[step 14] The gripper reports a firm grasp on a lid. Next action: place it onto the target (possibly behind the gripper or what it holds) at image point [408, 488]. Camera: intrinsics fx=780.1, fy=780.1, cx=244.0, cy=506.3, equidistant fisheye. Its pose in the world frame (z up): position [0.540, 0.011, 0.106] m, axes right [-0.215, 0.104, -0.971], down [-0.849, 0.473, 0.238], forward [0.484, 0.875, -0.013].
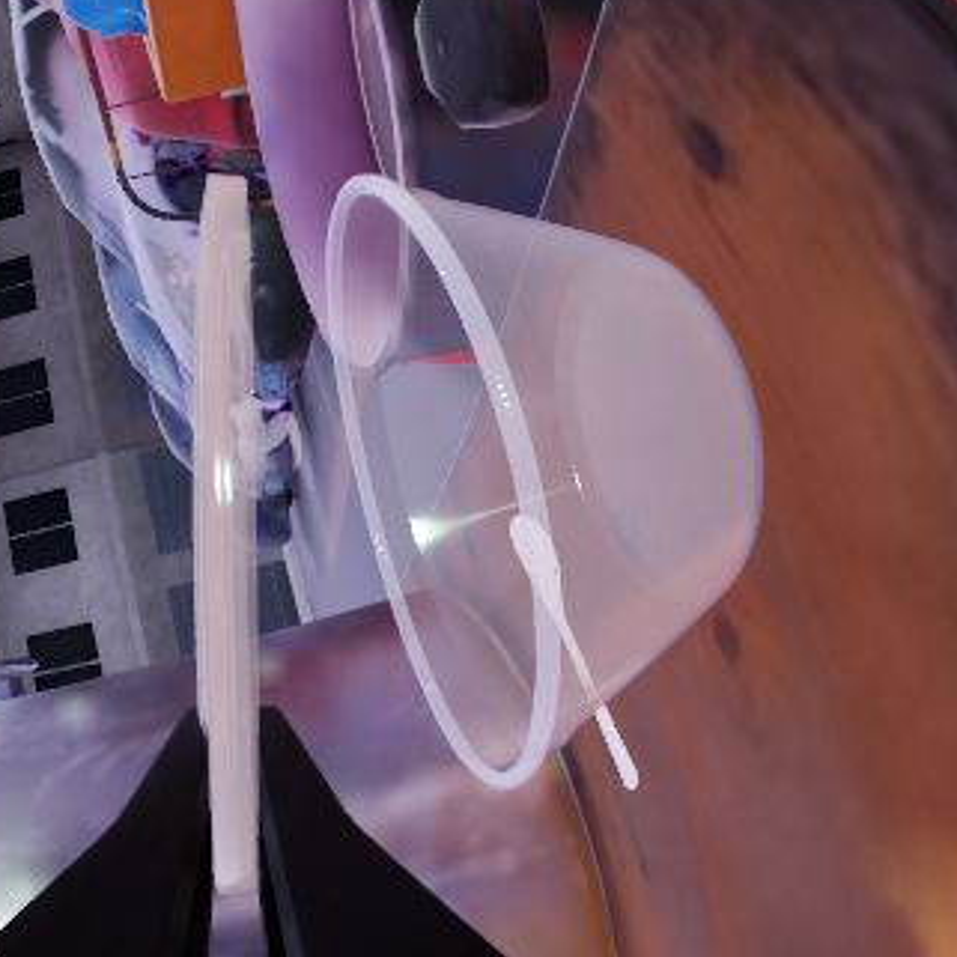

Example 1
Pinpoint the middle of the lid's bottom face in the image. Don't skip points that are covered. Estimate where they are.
x=249, y=533
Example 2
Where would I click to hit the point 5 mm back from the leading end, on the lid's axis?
x=225, y=534
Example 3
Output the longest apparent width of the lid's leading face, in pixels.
715 px
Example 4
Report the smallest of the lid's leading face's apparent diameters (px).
15 px
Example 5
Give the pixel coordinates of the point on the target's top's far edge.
x=361, y=501
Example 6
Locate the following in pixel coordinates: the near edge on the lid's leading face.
x=256, y=534
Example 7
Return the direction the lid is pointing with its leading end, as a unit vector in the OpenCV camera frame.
[1.00, -0.01, 0.01]
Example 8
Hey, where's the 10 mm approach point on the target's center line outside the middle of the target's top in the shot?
x=366, y=499
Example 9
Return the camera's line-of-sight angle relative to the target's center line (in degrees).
77°
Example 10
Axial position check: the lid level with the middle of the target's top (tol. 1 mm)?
no
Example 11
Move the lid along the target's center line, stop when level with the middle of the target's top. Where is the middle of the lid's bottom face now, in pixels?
x=423, y=490
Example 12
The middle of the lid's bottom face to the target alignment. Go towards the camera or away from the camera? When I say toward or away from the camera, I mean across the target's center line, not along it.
away
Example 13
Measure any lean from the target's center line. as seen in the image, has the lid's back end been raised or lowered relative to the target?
it's been raised.
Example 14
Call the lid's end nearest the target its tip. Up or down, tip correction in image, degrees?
Up 13°
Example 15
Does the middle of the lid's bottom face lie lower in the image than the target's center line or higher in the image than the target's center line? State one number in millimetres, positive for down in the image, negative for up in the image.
+1
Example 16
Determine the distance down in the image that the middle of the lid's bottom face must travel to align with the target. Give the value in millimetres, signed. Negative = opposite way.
-1
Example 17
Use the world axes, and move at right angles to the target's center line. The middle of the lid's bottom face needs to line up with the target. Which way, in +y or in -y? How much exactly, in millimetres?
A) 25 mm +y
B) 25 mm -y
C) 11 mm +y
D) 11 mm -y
C
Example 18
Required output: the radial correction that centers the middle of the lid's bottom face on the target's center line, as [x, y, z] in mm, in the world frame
[7.2, 11.4, 0.0]
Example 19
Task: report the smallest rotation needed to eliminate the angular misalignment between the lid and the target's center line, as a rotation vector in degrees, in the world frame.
[-6, -11, 0]
